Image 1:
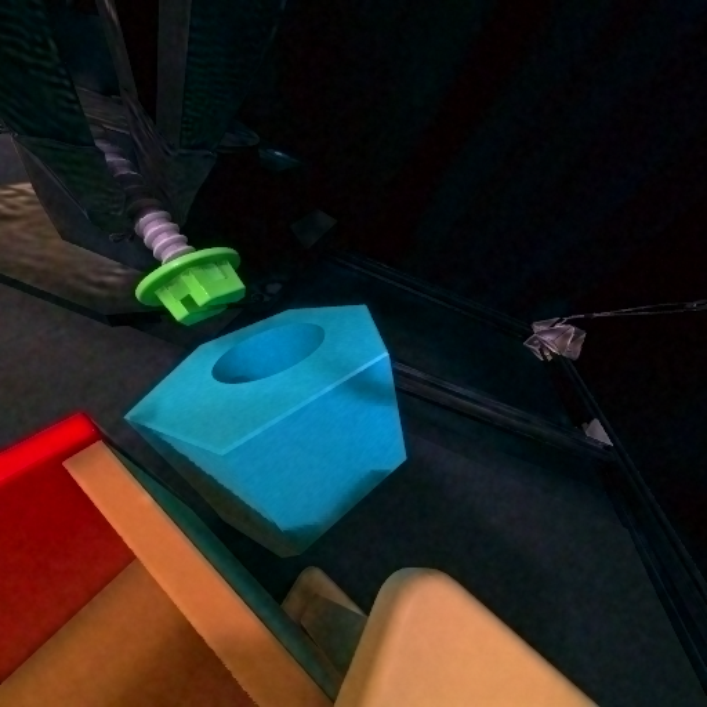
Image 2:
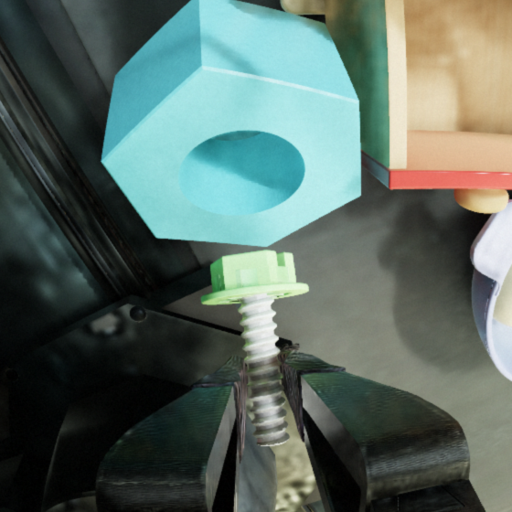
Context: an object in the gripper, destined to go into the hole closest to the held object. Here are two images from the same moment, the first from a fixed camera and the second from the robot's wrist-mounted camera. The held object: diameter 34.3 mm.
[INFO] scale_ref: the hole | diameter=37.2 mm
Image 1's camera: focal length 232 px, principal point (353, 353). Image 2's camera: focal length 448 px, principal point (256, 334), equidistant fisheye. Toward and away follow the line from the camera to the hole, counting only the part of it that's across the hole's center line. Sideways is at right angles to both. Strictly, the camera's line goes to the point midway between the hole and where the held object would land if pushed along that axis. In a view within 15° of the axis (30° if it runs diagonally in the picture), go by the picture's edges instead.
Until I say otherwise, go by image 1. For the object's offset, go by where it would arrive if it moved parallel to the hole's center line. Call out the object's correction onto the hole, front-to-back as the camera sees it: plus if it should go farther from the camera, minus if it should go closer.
-21.4 mm
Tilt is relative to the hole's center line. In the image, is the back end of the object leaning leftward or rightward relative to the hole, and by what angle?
Leftward, 9°
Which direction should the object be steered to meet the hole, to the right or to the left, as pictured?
It should be steered to the right.
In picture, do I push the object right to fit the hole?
Yes
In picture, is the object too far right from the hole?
No
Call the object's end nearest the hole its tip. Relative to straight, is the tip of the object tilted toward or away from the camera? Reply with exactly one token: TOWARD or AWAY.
TOWARD
